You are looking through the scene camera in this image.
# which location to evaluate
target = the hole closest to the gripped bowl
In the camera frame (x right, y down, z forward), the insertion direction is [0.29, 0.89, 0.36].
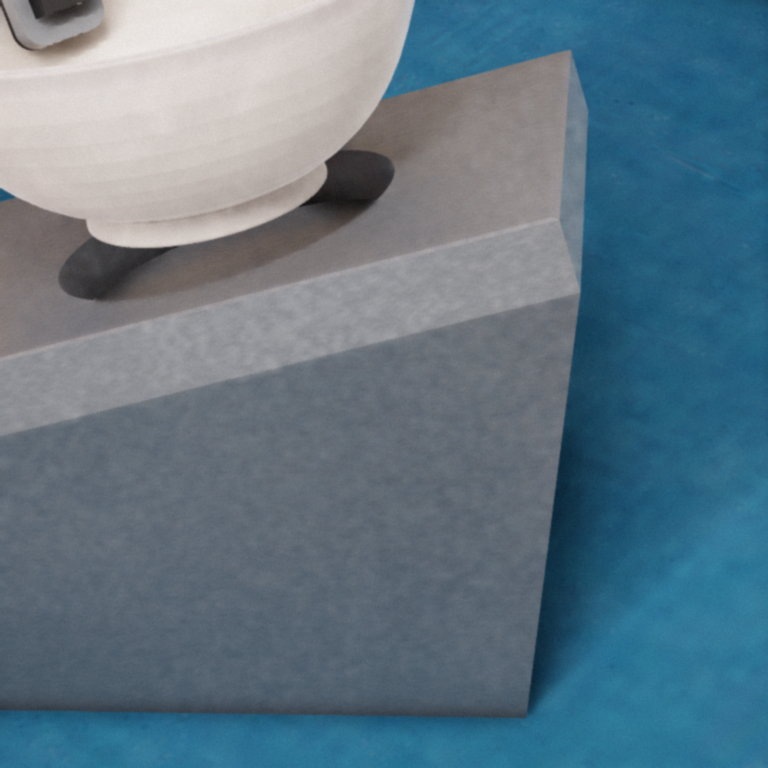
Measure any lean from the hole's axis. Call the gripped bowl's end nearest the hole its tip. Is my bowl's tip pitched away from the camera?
Yes.
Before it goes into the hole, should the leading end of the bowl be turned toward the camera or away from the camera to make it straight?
toward
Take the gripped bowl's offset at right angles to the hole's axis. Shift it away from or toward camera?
Toward
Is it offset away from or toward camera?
Away
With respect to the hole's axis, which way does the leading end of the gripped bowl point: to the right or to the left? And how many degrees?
left, 5 degrees
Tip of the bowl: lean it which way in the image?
Right
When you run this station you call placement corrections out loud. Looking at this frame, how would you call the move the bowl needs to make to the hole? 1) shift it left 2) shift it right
2
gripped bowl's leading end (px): [208, 198]
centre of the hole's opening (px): [227, 222]
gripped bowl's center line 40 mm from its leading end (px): [169, 32]
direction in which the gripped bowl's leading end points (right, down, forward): [0.19, 0.89, 0.40]
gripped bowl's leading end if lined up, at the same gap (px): [220, 202]
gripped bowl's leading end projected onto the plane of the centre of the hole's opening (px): [214, 218]
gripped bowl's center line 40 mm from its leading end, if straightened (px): [151, 34]
